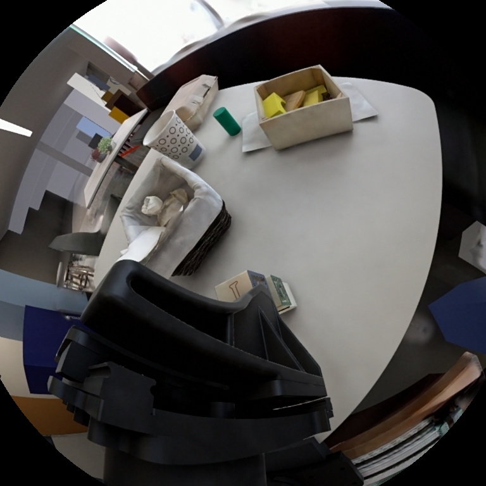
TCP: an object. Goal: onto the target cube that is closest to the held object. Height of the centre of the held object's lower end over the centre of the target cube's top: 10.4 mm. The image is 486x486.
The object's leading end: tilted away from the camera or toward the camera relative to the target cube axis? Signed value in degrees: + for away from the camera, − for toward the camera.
-2
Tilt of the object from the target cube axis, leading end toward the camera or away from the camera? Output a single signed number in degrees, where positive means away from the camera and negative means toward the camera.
-2
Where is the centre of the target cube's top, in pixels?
(261, 296)
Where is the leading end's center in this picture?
(254, 298)
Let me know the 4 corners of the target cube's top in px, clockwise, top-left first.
(241, 288), (270, 274), (283, 305), (252, 318)
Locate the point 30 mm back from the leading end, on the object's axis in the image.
(234, 297)
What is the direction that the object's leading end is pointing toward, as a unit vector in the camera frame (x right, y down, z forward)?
[0.52, 0.26, 0.81]
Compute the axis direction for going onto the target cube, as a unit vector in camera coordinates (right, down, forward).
[0.49, 0.28, 0.83]
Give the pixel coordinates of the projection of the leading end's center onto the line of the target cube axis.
(256, 296)
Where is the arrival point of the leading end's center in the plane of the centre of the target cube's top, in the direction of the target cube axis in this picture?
(260, 298)
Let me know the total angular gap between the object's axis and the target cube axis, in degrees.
2°
